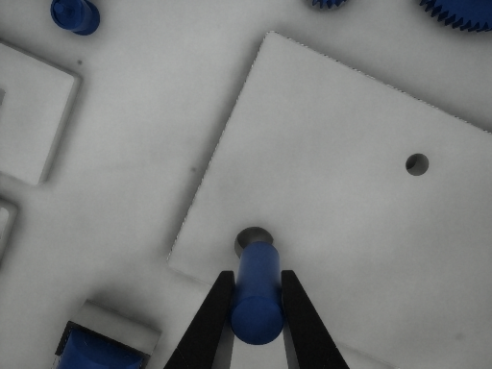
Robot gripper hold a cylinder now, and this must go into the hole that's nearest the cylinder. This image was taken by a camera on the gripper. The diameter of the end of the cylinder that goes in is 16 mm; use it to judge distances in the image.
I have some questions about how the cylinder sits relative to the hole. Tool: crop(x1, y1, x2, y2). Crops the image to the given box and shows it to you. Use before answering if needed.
crop(200, 190, 330, 320)
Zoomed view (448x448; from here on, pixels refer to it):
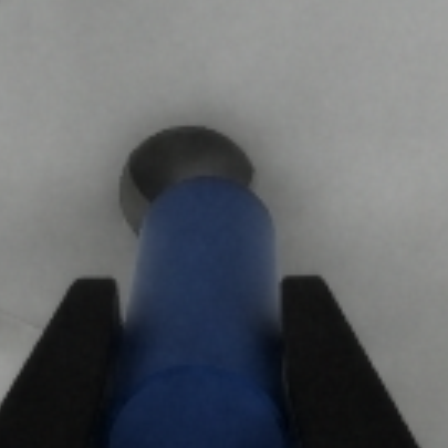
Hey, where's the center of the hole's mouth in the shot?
(188,192)
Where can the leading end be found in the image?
(208,238)
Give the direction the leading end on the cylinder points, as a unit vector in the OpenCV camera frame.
[0.05, -0.19, 0.98]
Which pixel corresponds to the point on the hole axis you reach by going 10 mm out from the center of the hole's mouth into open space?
(186,222)
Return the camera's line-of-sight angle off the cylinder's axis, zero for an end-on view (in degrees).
21
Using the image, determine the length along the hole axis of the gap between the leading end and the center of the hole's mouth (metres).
0.0056
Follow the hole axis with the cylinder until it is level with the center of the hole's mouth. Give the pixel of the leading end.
(208,221)
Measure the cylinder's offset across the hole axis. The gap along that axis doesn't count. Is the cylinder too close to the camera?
No.
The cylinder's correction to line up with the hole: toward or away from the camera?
Toward
